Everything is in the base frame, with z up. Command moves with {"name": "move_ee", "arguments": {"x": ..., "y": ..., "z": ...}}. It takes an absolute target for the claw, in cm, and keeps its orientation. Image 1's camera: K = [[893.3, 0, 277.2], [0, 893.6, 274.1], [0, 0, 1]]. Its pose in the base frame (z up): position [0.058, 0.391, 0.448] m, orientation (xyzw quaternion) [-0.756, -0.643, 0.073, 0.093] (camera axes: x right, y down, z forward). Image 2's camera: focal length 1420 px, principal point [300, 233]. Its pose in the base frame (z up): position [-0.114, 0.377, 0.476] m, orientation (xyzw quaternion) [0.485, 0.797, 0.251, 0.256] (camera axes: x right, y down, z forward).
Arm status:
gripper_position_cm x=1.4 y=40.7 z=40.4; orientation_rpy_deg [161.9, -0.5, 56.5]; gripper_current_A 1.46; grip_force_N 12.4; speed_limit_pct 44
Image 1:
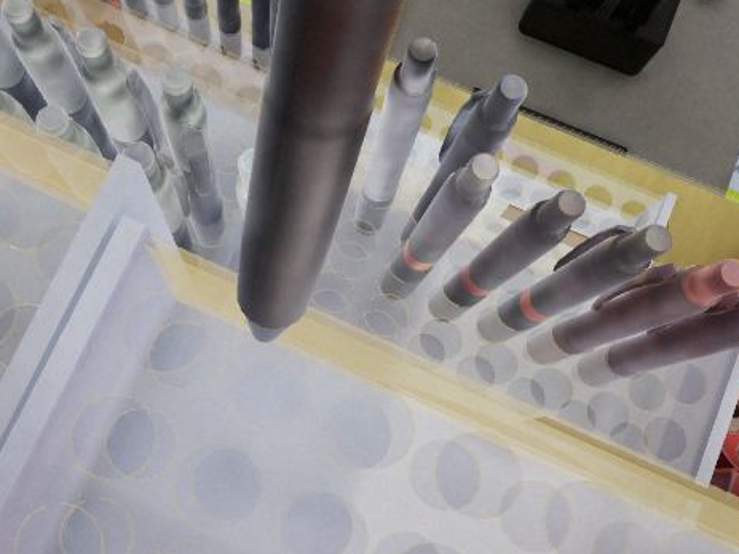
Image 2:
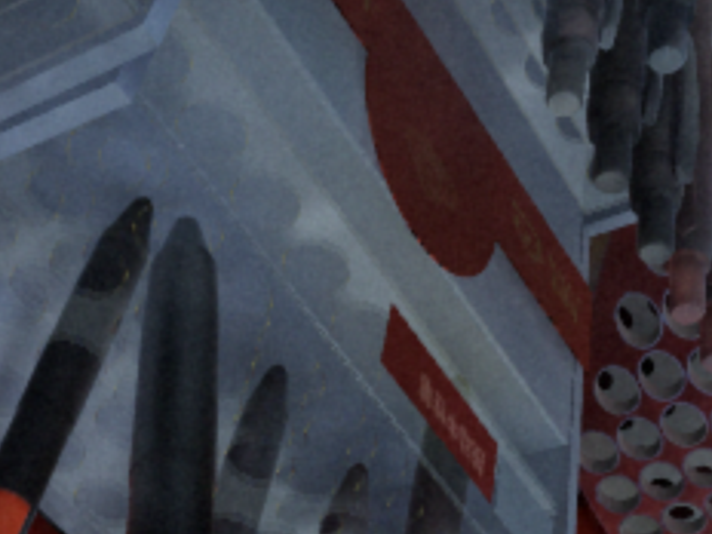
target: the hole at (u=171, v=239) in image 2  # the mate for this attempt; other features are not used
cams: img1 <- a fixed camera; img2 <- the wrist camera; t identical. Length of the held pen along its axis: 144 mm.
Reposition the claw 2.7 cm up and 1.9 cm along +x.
{"name": "move_ee", "arguments": {"x": 3.3, "y": 40.7, "z": 43.1}}
